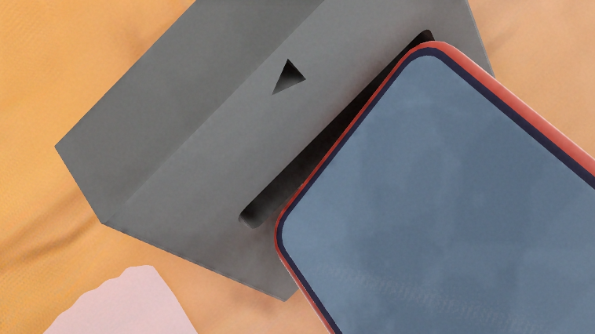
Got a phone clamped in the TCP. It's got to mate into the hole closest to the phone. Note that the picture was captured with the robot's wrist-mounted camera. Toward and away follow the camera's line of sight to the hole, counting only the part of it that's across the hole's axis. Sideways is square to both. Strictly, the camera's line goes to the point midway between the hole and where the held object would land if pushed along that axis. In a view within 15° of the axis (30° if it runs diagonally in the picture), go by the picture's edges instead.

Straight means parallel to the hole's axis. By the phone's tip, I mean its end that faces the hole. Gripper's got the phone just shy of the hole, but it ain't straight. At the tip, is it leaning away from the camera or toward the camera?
Away
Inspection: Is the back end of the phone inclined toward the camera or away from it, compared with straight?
The back end is inclined 4.2° toward the camera.
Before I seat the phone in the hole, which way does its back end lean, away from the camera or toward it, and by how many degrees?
Toward the camera, by 4.2 degrees.
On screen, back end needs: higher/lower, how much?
Higher, 3.5°
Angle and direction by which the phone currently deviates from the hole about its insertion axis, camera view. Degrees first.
16.2° counterclockwise
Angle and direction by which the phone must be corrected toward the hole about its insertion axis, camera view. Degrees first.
16.2° clockwise
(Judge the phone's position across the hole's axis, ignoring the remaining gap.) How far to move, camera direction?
2.0 mm away from the camera.
